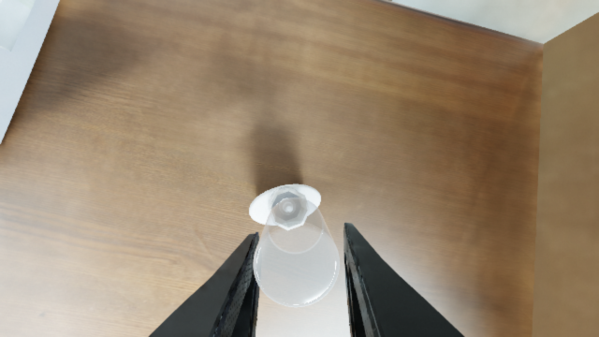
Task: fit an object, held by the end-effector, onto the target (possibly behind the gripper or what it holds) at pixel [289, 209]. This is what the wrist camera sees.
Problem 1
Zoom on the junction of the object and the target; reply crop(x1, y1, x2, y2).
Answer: crop(220, 150, 370, 300)
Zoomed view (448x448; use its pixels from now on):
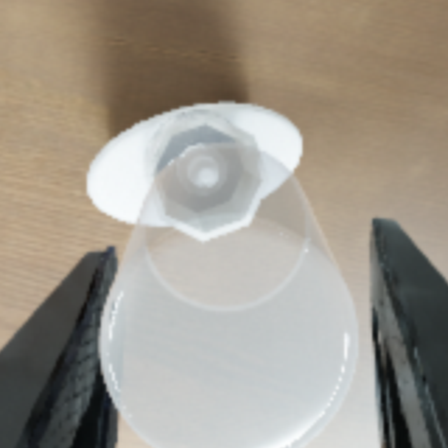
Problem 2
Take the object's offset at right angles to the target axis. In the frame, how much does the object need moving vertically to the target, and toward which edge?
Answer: 8.0 mm, toward the top edge
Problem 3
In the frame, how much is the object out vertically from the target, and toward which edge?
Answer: 8.0 mm, toward the bottom edge
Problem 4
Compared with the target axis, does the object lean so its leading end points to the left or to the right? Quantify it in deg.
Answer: right, 4°
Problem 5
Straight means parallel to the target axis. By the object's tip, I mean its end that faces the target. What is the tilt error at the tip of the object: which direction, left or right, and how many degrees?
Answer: Right, 4°
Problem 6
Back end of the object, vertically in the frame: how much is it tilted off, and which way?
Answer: 8°, down
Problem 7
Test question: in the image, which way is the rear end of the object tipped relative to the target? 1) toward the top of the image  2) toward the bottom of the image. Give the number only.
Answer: 2
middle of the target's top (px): [207, 177]
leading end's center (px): [225, 227]
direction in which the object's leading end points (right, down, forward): [-0.03, -0.03, 1.00]
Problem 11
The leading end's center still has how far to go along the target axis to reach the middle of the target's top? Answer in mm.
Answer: Can't tell exactly when looking along the axis: roughly 5 to 19 mm. A look from the side would help.
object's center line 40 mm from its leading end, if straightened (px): [254, 276]
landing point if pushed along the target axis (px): [218, 215]
